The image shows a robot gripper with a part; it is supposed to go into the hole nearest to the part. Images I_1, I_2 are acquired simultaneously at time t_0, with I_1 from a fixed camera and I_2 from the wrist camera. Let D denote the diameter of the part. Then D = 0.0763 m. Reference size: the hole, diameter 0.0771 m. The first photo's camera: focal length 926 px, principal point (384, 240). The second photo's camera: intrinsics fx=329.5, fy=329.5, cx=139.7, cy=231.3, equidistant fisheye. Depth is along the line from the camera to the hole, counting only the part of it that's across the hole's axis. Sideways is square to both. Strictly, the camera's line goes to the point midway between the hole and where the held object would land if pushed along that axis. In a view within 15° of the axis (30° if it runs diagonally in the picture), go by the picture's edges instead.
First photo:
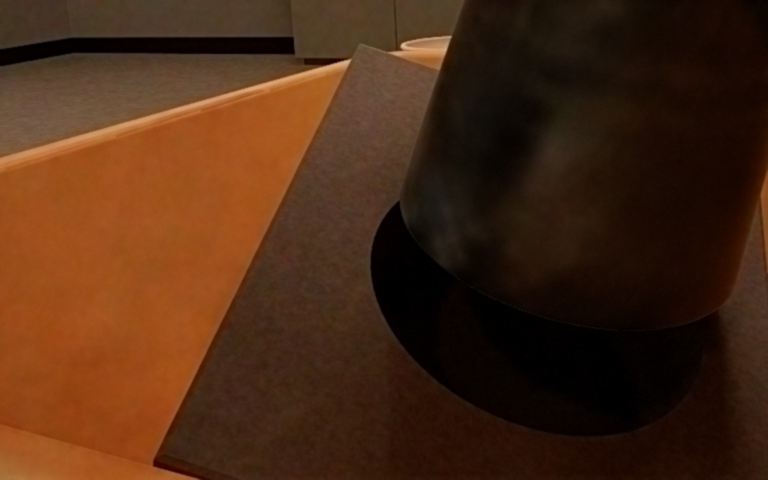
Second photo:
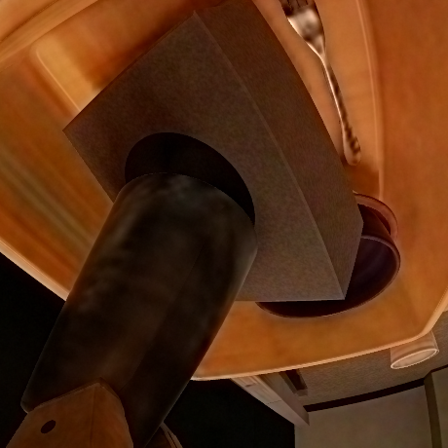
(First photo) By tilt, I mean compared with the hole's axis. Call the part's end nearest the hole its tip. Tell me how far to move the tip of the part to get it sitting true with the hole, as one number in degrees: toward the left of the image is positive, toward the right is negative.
9°
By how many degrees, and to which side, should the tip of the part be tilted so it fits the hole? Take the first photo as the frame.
9° to the left
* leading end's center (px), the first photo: (565, 225)
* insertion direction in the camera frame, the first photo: [-0.21, 0.68, 0.70]
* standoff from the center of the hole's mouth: 10.4 mm
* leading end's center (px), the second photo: (183, 232)
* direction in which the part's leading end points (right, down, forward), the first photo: [-0.14, 0.82, 0.55]
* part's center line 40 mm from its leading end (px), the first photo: (615, 60)
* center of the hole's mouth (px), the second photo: (183, 201)
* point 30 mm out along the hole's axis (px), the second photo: (149, 237)
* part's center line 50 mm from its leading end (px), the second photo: (141, 317)
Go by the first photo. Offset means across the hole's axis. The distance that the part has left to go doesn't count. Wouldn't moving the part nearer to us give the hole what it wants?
Yes
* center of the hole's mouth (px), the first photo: (538, 288)
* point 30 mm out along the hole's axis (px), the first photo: (587, 192)
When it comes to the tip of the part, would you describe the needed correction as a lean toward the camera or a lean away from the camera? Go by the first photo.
Away
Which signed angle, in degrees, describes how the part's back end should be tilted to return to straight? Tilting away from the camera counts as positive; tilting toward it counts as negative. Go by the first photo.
-9°
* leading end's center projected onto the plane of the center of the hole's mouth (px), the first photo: (550, 255)
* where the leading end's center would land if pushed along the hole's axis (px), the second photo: (193, 220)
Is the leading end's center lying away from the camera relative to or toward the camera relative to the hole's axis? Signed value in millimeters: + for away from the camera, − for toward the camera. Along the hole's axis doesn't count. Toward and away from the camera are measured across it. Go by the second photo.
5.7
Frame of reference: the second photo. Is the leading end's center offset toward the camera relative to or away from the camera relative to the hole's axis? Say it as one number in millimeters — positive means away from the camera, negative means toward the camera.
5.7
